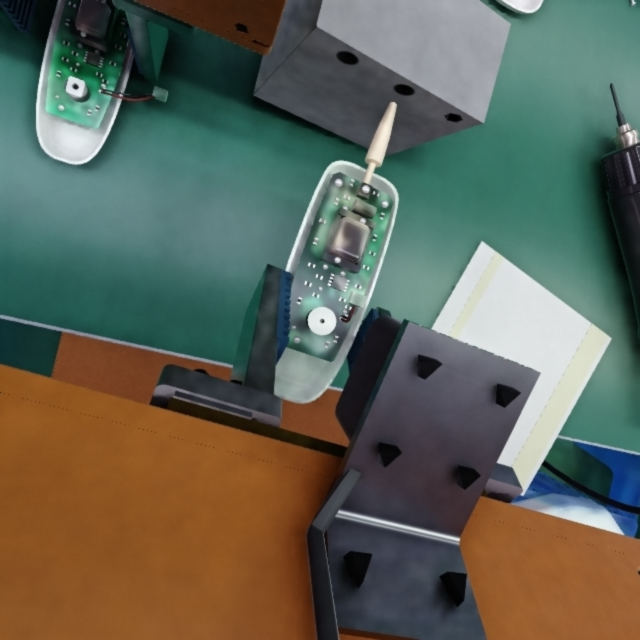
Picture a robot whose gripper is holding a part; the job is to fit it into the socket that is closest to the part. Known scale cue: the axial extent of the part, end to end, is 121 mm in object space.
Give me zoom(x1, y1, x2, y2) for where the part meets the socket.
zoom(330, 50, 460, 180)
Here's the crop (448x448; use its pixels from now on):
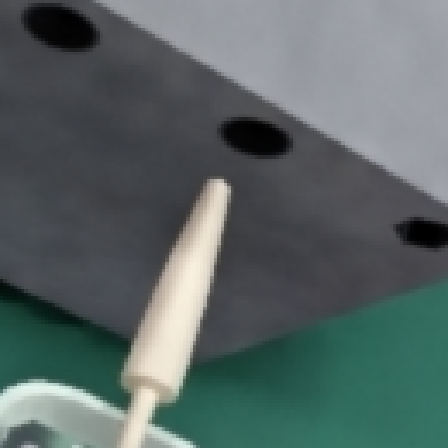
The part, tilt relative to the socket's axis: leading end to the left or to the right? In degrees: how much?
4 degrees right
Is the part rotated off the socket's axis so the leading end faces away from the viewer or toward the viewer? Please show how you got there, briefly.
If it were straight, the part would be seen about 65° from end-on
It's seen about 60° from end-on
Its rear end leans 65 - 60 = 5° toward the viewer, so its leading end points away from the viewer
Answer: Away
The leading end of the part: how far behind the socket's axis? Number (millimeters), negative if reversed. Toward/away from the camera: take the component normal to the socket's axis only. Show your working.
Leading end at (218, 186), socket at (255, 137)
Gap along the axis ≈ 9.1 mm
Pushed straight in, it lands at (239, 106)
Its miss has a component of 27.0 px toward the viewer
Scale that way ≈ 4.61 px/mm
Offset = 27.0 / 4.61 = 5.9 mm
Answer: -5.9
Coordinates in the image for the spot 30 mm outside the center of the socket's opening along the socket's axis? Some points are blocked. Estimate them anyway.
(188, 392)
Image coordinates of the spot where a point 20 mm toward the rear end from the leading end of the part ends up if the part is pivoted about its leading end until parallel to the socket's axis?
(172, 361)
